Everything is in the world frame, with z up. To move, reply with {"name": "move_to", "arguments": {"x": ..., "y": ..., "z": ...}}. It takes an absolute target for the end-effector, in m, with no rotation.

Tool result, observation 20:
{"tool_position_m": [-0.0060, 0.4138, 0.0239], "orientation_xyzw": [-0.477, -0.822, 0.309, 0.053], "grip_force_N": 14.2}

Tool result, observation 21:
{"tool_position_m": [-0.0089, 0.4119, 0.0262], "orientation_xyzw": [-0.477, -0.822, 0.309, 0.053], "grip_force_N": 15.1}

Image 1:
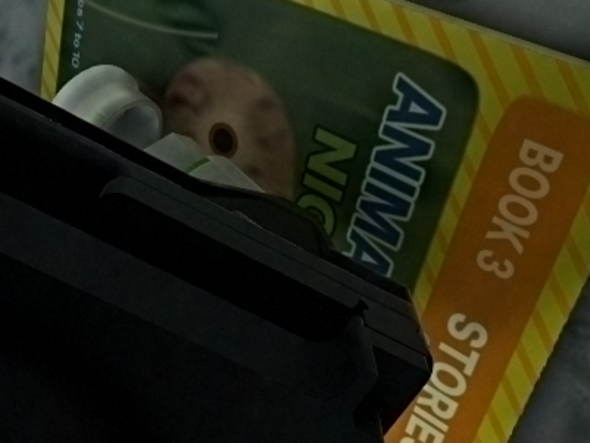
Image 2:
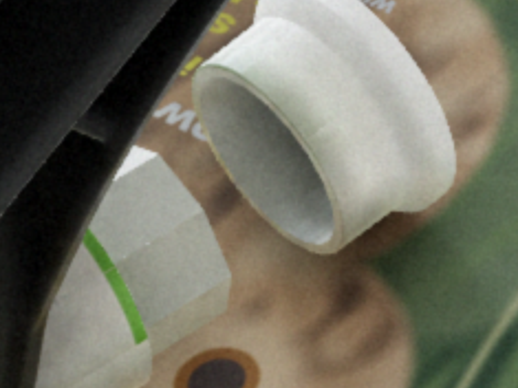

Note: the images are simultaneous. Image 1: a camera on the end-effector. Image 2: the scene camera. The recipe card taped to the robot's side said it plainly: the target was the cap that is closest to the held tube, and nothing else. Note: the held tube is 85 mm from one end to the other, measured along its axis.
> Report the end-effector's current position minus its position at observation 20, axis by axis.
[-0.0029, -0.0019, 0.0023]

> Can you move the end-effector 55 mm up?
{"name": "move_to", "arguments": {"x": -0.0089, "y": 0.4119, "z": 0.0812}}

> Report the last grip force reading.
15.1 N
